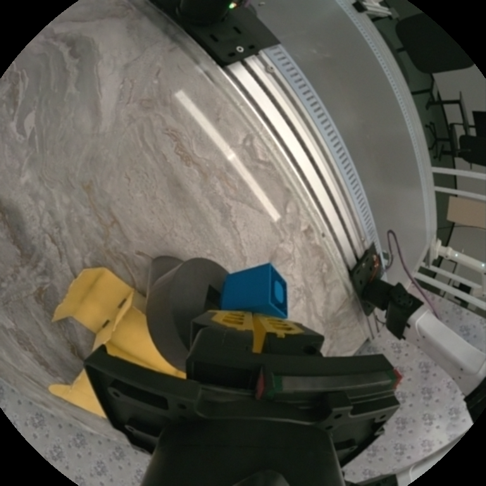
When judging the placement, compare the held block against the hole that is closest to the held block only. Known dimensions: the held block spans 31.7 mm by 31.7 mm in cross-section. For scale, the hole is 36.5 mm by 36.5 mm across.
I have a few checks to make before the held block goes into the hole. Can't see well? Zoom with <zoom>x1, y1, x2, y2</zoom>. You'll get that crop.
<zoom>160, 260, 300, 400</zoom>
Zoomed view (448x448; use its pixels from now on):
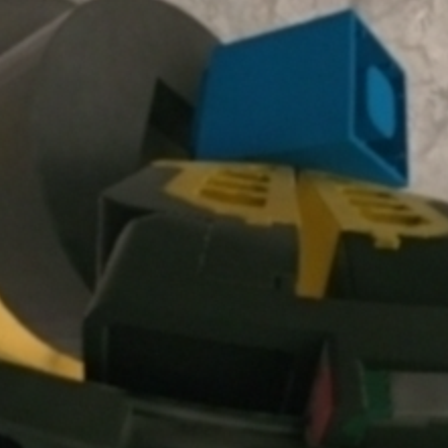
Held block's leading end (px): (226,132)
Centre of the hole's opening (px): (193,165)
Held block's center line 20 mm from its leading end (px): (294,119)
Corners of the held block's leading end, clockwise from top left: (202,63), (259,108), (249,197), (186,160)
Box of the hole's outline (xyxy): [130, 76, 241, 254]
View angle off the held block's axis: 56 deg
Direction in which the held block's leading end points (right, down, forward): [-0.84, 0.30, 0.45]
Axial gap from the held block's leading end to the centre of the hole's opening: 13 mm
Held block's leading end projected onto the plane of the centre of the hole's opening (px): (187,148)
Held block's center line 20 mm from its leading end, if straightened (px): (290,105)
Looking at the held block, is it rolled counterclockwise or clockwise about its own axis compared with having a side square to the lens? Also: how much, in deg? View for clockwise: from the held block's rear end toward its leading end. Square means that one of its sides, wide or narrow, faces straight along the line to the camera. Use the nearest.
30 deg clockwise
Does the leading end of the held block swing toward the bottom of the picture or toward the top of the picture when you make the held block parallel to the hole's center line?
Down
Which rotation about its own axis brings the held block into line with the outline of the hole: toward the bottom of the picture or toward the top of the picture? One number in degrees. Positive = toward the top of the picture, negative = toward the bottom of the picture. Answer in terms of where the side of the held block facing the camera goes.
9
